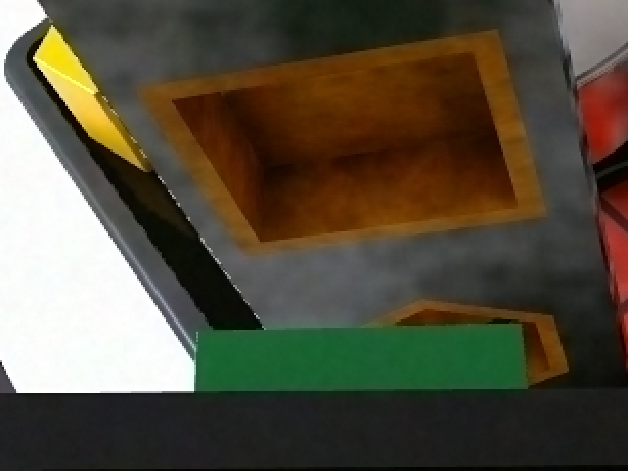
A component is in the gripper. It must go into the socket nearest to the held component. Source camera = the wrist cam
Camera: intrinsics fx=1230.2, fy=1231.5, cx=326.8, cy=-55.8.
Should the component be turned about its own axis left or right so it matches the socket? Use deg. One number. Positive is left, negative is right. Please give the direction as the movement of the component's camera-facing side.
12
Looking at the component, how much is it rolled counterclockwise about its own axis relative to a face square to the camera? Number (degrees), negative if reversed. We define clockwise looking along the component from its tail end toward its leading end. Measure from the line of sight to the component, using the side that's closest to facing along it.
1
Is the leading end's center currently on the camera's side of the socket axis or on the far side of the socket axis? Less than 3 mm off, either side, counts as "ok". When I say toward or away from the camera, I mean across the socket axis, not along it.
far side
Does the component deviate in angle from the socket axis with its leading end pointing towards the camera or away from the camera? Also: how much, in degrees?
towards, 7°
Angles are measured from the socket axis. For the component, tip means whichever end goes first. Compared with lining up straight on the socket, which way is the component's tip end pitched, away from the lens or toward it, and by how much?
Toward the lens, 7°
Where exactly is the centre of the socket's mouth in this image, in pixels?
[355, 156]
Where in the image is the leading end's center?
[362, 372]
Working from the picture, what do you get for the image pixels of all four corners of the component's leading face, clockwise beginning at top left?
[196, 330], [521, 322], [499, 406], [231, 412]
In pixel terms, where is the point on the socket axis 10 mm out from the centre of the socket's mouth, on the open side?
[356, 221]
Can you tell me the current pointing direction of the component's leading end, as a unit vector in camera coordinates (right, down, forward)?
[-0.01, -0.82, 0.57]
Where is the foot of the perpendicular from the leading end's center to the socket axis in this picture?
[359, 341]
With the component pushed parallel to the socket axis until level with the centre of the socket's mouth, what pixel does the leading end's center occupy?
[358, 192]
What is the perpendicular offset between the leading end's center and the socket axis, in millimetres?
9.3 mm
